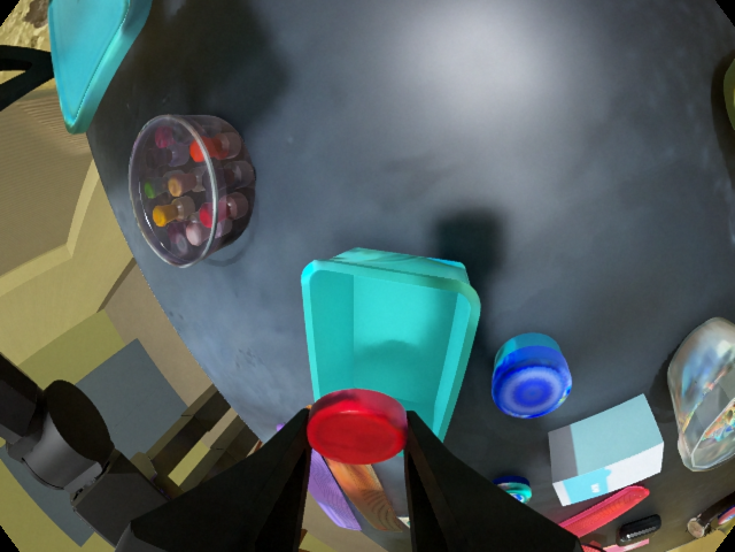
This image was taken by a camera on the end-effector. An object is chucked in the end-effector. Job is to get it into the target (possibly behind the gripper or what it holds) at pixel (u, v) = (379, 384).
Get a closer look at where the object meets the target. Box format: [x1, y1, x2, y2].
[140, 80, 550, 490]
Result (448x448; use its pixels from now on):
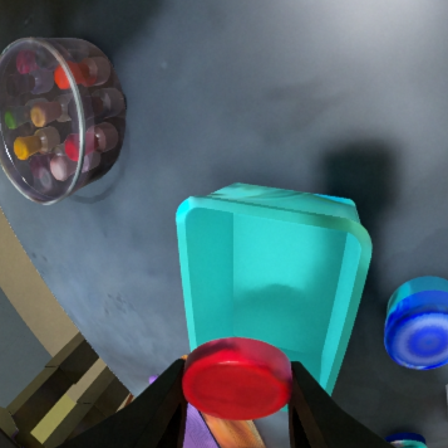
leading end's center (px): (237, 371)
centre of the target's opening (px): (261, 332)
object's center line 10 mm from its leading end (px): (237, 396)
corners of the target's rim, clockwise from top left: (183, 203), (364, 233), (316, 414), (201, 383)
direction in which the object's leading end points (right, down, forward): [0.00, -0.44, 0.90]
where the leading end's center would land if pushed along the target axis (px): (261, 320)

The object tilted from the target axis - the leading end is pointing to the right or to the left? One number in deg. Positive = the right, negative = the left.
-18

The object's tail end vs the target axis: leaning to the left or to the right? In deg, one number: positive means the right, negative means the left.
+18

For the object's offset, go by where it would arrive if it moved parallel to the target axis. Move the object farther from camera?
Yes

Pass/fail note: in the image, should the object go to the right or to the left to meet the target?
To the right

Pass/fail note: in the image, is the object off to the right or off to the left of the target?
Off to the left
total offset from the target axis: 6.3 mm
